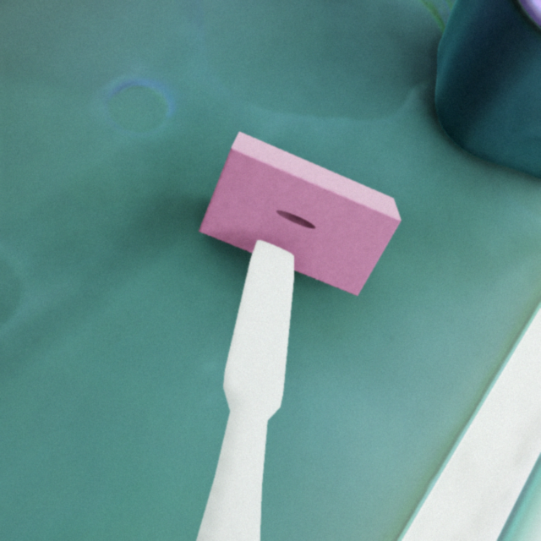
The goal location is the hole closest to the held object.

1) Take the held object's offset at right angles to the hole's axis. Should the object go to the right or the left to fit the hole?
It should go to the right.
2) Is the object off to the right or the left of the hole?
It's off to the left.
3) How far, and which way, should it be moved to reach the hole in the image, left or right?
7.0 mm right
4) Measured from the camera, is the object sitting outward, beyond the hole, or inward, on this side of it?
Outward
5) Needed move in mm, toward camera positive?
6.9 mm
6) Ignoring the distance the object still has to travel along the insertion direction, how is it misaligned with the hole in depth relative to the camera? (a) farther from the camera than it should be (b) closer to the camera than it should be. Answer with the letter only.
a
